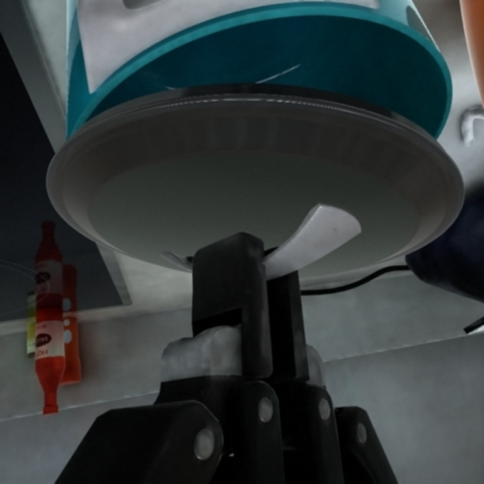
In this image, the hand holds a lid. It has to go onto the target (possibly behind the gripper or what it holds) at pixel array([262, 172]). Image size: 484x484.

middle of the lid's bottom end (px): (252, 211)
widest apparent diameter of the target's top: 395 px
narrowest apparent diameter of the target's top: 223 px
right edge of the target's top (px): (445, 128)
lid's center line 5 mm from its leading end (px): (251, 226)
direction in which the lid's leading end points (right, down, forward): [0.04, -0.93, 0.35]
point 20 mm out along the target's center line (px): (276, 230)
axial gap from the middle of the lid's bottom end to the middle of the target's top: 12.5 mm
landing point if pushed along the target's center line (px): (244, 175)
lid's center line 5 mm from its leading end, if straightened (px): (255, 226)
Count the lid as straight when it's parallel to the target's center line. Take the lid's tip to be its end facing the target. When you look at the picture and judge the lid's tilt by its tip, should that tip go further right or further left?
The tip should go further left.
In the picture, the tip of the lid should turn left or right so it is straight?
left
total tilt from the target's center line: 13 deg
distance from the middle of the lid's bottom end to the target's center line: 5.6 mm
